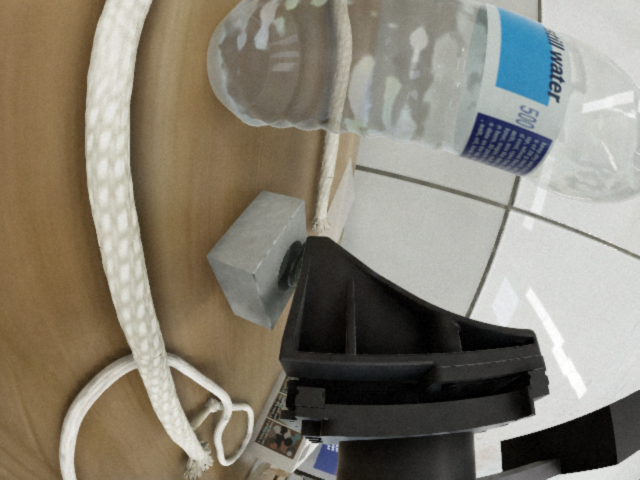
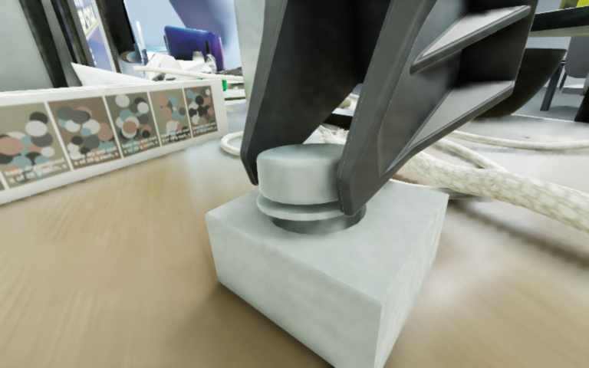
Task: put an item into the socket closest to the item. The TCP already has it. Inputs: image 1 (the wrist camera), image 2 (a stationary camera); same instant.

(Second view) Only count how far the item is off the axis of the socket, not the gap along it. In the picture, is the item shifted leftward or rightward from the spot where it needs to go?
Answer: It's shifted leftward.

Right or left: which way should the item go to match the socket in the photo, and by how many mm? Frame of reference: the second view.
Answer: Right, 1.7 mm

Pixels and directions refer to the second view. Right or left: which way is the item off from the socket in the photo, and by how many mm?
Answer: Left, 1.7 mm

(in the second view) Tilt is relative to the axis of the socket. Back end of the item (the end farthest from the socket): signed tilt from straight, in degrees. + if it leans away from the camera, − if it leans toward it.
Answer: 7°

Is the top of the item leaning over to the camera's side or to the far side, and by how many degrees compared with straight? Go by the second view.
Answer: To the far side, 7 degrees.

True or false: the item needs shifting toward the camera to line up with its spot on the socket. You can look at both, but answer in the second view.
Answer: False
